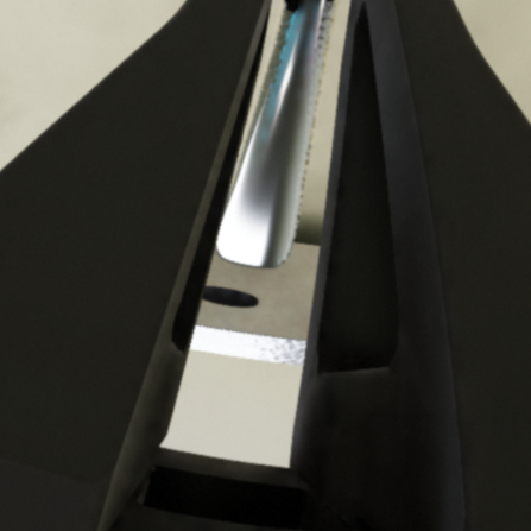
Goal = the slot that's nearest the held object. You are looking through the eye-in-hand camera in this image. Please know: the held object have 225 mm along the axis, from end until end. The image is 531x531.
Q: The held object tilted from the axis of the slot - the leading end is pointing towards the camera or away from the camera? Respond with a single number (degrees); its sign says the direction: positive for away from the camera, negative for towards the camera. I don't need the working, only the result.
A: -1
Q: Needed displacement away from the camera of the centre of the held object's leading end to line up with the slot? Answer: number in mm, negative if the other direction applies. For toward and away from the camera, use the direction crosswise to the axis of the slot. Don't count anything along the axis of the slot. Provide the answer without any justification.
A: 3.1
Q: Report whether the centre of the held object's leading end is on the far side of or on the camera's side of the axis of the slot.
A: camera's side
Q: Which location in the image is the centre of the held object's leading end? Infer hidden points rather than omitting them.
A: (248, 264)
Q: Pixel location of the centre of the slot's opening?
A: (225, 296)
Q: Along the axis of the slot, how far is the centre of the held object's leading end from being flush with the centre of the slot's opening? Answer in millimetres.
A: 32.1 mm
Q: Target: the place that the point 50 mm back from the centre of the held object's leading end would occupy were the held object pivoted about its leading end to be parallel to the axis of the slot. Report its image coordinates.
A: (275, 155)
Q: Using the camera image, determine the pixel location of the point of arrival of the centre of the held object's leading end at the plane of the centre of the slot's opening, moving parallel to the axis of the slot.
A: (237, 308)
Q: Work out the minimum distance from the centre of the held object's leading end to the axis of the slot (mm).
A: 5.0 mm
